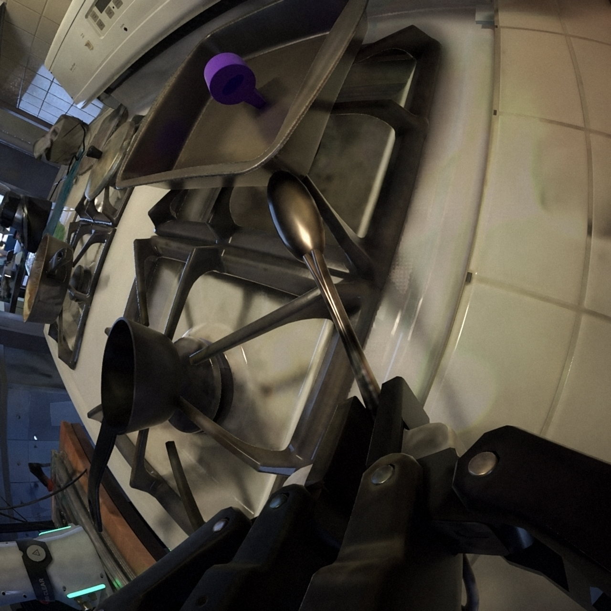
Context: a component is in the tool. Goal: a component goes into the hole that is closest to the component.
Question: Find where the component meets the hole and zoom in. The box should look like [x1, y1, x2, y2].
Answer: [130, 60, 410, 340]
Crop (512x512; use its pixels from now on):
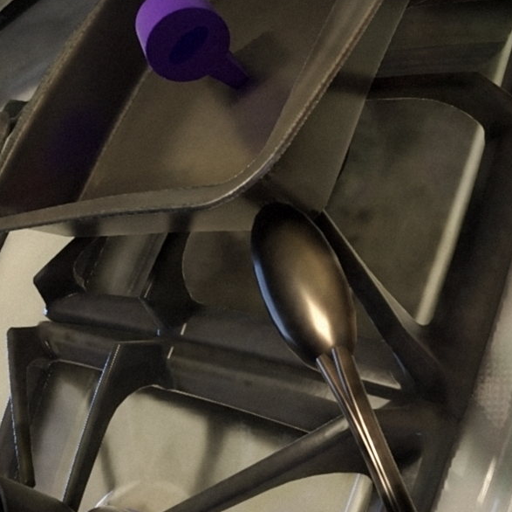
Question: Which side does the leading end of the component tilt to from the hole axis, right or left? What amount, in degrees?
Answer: 0°
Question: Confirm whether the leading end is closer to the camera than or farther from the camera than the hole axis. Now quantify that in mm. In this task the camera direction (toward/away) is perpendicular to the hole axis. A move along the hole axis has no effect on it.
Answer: 0.2 mm farther
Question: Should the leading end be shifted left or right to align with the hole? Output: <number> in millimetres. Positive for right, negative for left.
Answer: 3.2
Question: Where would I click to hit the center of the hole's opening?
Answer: (188,45)
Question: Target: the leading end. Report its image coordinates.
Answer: (263,207)
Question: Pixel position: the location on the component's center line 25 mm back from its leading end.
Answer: (292,265)
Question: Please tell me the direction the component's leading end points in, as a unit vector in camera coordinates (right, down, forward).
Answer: [-0.35, -0.84, 0.42]
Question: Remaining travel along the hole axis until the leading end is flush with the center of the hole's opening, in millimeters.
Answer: 124.3 mm
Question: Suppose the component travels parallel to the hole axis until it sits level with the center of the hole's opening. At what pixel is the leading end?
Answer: (181,49)
